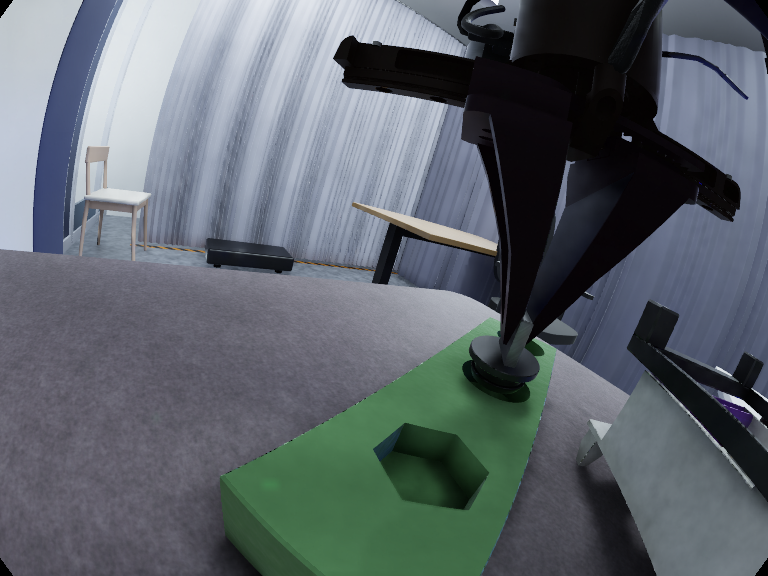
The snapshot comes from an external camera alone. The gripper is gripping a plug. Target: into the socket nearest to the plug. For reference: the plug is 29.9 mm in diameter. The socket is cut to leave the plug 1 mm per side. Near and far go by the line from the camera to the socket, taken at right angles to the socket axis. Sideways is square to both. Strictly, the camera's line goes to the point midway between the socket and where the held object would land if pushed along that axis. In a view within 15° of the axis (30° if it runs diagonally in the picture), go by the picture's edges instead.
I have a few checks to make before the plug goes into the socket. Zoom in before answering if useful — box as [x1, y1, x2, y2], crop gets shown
[400, 300, 550, 450]
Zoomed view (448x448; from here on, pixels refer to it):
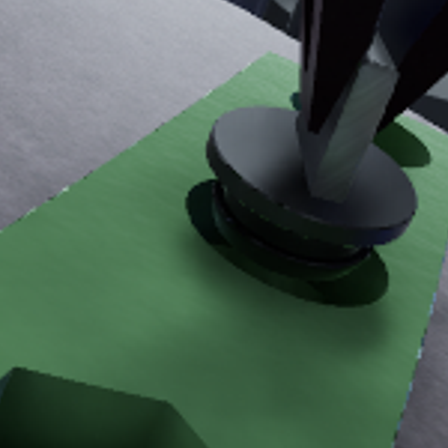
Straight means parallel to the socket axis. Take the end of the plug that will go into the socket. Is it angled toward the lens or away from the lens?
Away from the lens
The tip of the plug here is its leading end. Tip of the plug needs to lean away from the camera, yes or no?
No
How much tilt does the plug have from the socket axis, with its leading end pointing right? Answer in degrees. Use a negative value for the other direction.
+2
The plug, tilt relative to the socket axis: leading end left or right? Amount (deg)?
right, 2°
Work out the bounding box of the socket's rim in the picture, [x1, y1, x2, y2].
[185, 177, 389, 306]
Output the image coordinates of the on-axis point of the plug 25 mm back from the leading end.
(353, 76)
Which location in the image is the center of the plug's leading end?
(284, 234)
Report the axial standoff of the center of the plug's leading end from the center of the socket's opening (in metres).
0.001 m
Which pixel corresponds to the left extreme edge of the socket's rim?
(190, 189)
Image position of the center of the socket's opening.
(289, 237)
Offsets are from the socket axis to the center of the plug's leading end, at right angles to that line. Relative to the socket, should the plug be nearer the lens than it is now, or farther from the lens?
Farther
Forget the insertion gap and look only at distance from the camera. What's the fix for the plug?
Move it away from the camera.
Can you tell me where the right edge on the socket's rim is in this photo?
(388, 286)
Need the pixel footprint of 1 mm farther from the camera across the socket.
2.9
